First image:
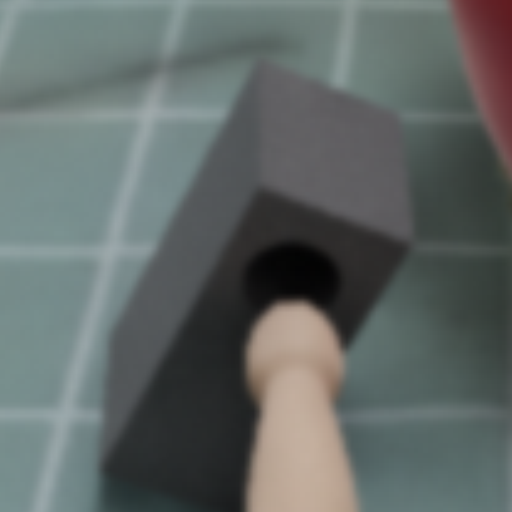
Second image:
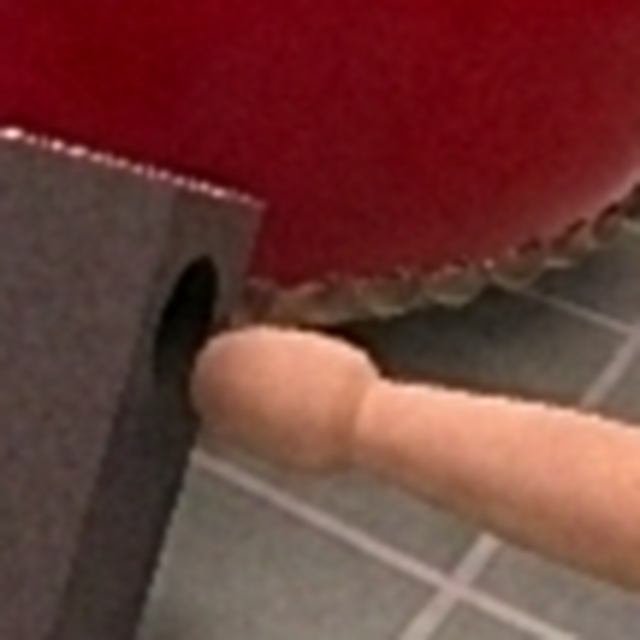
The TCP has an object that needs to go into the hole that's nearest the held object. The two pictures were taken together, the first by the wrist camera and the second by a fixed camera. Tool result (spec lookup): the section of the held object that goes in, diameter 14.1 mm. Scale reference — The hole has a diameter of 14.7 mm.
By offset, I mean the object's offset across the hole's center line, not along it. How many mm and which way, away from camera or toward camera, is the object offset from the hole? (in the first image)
4.9 mm away from the camera.
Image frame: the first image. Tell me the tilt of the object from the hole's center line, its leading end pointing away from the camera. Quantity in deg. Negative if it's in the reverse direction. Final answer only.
2
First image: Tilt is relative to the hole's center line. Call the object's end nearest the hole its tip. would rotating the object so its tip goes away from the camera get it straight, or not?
no
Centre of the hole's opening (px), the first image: [291, 282]
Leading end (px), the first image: [291, 317]
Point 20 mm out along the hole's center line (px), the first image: [293, 368]
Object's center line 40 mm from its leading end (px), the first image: [301, 496]
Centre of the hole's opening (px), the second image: [185, 324]
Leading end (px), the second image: [200, 371]
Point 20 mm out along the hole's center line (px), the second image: [365, 385]
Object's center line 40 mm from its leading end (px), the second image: [570, 489]
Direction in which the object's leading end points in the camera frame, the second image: [-0.83, -0.28, 0.48]
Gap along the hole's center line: 2.2 mm
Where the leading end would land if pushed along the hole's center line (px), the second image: [181, 364]
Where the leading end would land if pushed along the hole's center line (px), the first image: [291, 308]
